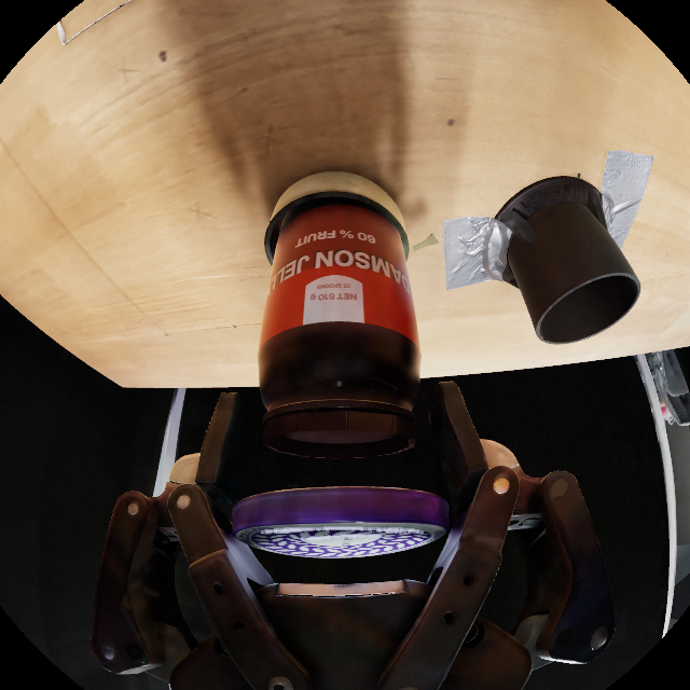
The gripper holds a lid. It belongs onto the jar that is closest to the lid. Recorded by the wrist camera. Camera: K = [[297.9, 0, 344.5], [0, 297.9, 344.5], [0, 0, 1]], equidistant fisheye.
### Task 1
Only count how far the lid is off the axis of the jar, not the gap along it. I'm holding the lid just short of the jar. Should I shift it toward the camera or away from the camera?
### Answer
I should shift it away from the camera.

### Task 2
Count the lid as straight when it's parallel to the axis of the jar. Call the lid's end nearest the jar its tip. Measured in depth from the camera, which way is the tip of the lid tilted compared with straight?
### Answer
Away from the camera

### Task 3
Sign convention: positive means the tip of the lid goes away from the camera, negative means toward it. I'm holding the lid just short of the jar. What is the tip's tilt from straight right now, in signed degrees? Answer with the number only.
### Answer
18
